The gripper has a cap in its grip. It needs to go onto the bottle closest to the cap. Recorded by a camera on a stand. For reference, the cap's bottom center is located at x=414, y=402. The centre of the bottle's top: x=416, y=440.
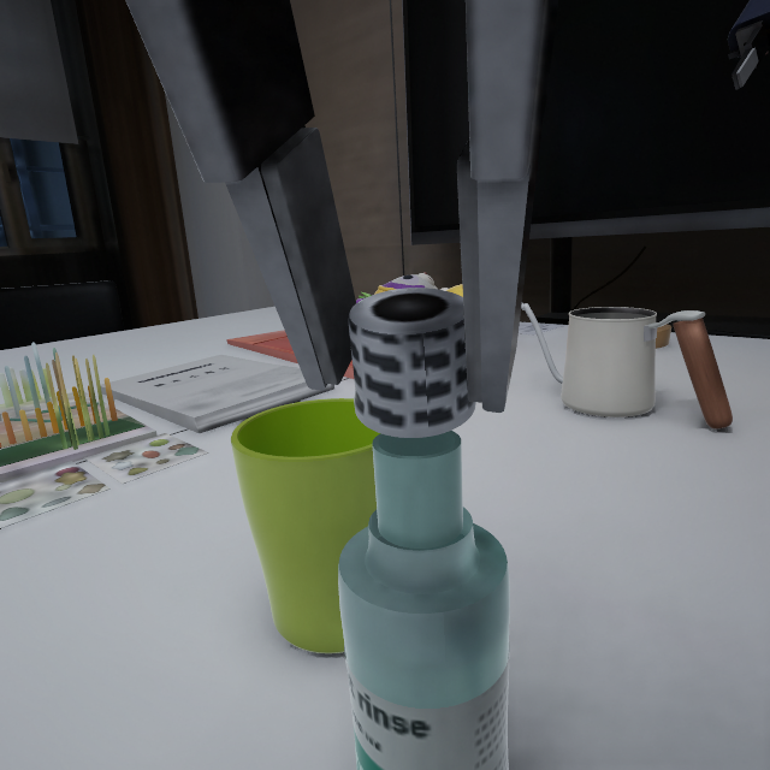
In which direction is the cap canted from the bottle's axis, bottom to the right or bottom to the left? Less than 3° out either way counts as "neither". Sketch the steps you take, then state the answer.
Bottom at x=414, y=402
20 mm back along its center line: x=410, y=321
If it were straight, that would be at x=410, y=314
The difference has a component of 1.1 px to the left
At about 4.71 px/mm, that's 1.1 / 4.71 = 0.2 mm
Its top leans asin(0.2 / 20) = 1° that way, so its bottom points to the right
Answer: neither
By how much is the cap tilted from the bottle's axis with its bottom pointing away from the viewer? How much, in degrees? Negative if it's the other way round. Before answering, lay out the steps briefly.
If it were straight, the cap would be seen about 72° from end-on
It's seen about 58° from end-on
Its top leans 72 - 58 = 14° toward the viewer, so its bottom points away from the viewer
Answer: 14
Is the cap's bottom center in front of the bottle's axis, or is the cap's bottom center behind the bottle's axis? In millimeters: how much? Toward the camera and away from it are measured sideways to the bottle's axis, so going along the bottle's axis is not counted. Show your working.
Bottom at x=414, y=402, bottle at x=416, y=440
Gap along the axis ≈ 7.9 mm
Pushed straight on, it lands at x=416, y=435
Its miss has a component of 5.6 px away from the viewer
Scale that way ≈ 1.63 px/mm
Offset = 5.6 / 1.63 = 3.4 mm
Answer: behind, 3.4 mm
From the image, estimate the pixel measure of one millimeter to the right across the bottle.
4.4
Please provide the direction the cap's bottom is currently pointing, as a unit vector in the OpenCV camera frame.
[0.08, 0.86, 0.50]
